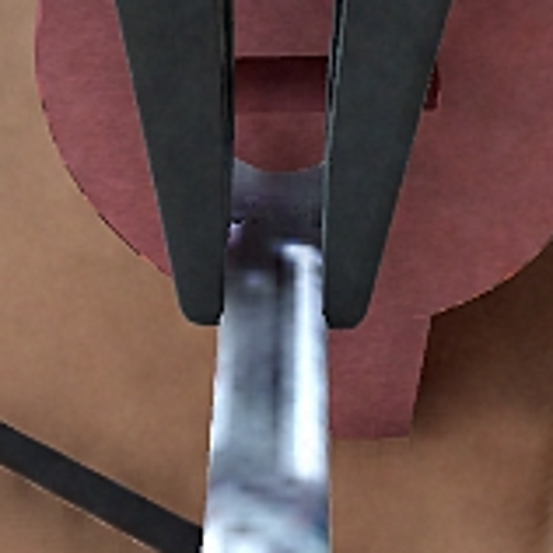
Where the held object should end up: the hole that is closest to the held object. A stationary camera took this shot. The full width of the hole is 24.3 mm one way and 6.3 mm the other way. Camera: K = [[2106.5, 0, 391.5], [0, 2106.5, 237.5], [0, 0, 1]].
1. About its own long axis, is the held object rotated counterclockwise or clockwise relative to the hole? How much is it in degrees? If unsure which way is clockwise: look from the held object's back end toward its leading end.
Clockwise, 8°

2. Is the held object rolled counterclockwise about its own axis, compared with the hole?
No

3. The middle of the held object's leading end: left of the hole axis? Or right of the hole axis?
Left

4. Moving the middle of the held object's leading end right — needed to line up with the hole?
Yes

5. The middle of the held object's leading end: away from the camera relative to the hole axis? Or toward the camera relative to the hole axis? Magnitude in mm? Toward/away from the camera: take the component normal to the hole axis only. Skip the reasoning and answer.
Away, 5 mm

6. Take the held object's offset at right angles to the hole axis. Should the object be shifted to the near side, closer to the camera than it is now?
Yes

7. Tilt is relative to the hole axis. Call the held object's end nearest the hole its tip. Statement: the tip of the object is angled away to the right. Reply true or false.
false

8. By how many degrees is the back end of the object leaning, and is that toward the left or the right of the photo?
7°, toward the right.

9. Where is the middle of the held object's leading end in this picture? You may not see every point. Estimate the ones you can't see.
[279, 123]

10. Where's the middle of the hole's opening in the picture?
[319, 84]

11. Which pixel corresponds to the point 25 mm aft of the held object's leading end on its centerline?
[275, 236]

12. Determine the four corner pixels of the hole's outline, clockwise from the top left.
[197, 58], [437, 52], [441, 110], [205, 114]

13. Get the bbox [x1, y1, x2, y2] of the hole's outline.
[197, 52, 441, 114]

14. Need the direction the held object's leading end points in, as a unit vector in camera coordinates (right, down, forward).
[-0.04, -0.46, 0.89]

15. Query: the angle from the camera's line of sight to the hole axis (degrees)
27°

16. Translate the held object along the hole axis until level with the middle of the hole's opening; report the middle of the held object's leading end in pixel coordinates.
[282, 114]
